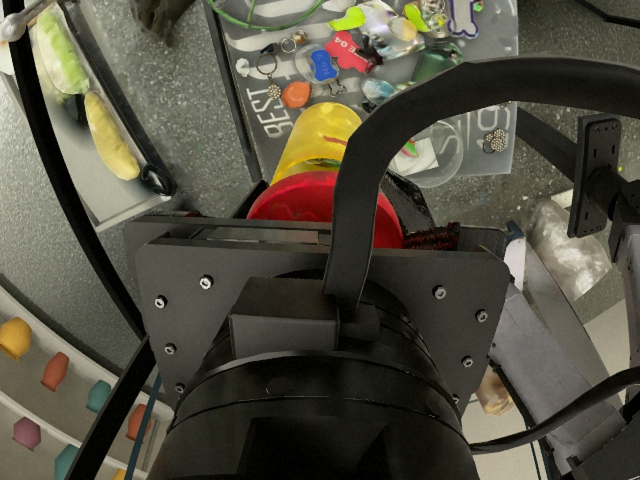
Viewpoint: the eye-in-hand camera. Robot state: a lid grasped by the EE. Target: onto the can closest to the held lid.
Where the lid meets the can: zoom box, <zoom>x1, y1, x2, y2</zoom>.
<zoom>210, 60, 480, 330</zoom>
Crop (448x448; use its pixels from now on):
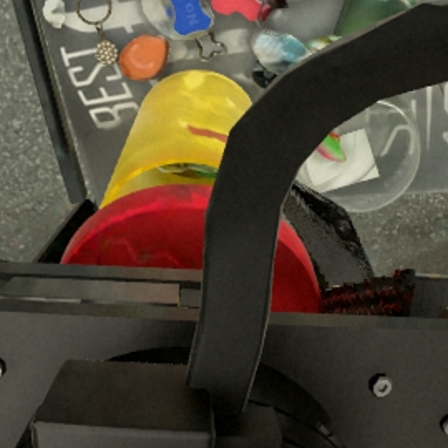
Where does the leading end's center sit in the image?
(186, 303)
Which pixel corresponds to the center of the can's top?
(186, 246)
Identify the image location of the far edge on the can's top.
(182, 319)
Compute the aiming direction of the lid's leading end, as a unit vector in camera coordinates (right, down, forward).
[0.03, -0.60, 0.80]
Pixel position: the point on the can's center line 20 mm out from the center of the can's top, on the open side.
(184, 271)
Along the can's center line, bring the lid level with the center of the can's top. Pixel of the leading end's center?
(190, 219)
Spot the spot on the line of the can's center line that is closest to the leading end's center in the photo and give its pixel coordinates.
(181, 332)
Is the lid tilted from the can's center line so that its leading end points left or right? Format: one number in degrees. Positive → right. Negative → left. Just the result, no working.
-1
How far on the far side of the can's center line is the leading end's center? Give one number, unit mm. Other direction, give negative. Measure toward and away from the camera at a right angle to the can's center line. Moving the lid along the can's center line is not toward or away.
-13.3
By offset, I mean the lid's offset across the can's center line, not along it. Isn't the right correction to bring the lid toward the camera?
No
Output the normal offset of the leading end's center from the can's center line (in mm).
13.4
